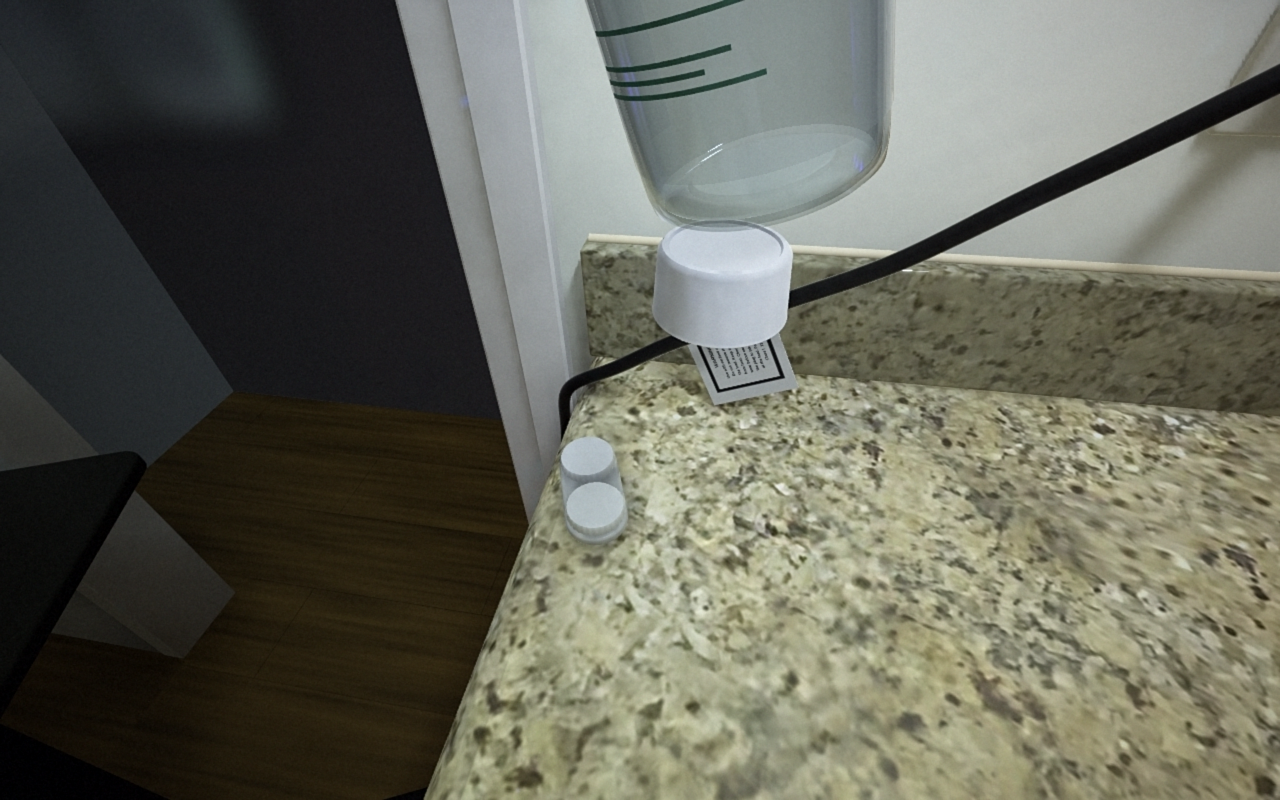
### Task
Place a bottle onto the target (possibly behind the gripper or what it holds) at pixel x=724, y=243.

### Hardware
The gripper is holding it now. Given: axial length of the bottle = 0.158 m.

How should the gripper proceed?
Swing the bottle's top 15 degrees right and 3 degrees away from the camera, pivoting on its leading end. Move the bottle 0.0075 m left and 0.0060 m toward the camera. Then guide it straight on.
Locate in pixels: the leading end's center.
(762, 178)
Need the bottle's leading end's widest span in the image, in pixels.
239 px
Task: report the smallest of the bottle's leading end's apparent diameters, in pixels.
90 px
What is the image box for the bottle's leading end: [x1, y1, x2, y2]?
[654, 130, 886, 236]
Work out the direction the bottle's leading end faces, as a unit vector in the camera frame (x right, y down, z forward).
[0.29, 0.72, 0.64]
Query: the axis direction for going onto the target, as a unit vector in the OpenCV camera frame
[0.02, 0.75, 0.66]
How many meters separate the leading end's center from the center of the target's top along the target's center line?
0.0144 m
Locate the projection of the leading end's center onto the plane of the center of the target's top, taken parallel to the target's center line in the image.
(755, 235)
